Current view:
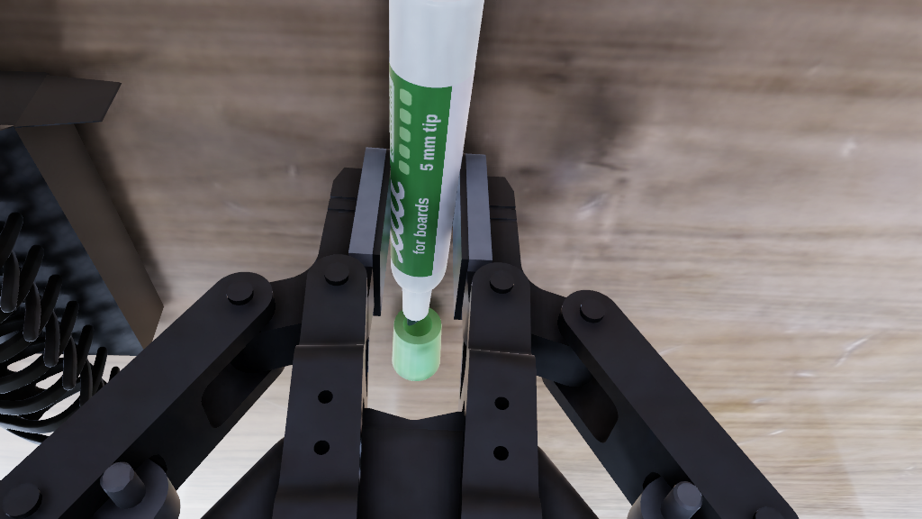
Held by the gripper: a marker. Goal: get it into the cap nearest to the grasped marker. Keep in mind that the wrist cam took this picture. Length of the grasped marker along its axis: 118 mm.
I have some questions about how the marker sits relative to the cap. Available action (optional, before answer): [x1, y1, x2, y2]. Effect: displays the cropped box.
[370, 250, 490, 370]
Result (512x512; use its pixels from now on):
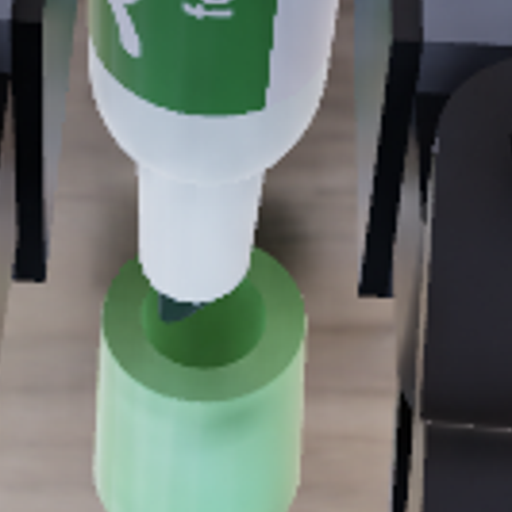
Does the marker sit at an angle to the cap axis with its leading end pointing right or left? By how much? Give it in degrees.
Left, 1.0 degrees
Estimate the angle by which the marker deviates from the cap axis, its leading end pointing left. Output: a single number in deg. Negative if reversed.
1.0
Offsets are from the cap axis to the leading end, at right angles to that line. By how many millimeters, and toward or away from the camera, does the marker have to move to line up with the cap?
1.8 mm away from the camera.
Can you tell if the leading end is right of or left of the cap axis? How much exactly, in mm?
Left, 1.8 mm
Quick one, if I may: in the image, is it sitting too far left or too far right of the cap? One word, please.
left
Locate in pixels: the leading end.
[180, 313]
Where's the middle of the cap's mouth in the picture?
[203, 316]
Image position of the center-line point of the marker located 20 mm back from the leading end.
[190, 157]
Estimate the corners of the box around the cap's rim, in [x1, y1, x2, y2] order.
[142, 265, 266, 368]
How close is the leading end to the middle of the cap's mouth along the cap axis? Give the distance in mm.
3.0 mm
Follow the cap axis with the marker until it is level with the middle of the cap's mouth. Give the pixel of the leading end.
[179, 335]
